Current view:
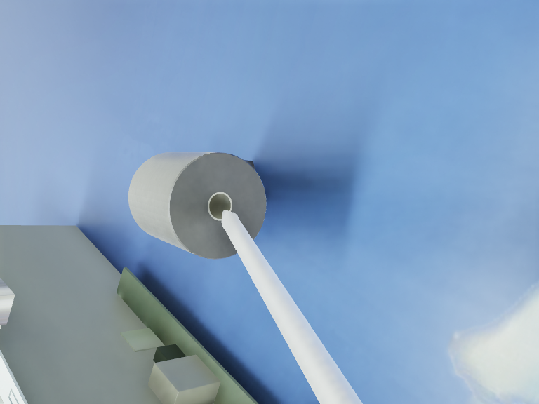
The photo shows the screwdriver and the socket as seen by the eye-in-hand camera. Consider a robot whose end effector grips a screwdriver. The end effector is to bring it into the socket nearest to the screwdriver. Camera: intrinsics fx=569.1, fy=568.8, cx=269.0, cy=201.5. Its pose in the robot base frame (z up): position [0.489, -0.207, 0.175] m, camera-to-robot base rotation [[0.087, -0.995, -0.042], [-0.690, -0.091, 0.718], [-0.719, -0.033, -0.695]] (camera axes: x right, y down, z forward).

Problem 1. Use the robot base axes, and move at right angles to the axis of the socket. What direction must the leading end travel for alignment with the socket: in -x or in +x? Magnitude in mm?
+x, 2.0 mm
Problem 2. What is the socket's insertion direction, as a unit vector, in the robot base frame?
[0.00, 0.97, -0.25]
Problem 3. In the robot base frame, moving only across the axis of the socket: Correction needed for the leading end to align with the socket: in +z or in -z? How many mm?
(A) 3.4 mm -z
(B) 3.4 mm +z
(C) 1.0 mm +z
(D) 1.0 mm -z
C
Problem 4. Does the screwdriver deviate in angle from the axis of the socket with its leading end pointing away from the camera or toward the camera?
Away
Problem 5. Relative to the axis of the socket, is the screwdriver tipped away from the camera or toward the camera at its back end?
Toward
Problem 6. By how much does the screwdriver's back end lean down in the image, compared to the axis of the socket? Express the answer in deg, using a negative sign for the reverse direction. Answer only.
+13
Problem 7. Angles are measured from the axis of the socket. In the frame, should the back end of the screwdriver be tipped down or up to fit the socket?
up
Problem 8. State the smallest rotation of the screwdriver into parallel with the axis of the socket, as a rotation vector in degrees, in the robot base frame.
[15, 3, 11]
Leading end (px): [225, 213]
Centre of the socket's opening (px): [220, 206]
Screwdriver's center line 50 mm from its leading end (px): [253, 266]
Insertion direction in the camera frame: [-0.49, -0.08, 0.87]
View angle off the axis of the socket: 25°
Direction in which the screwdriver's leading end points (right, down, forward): [-0.22, -0.25, 0.94]
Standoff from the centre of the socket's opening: 2.4 mm
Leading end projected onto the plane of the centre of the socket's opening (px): [222, 212]
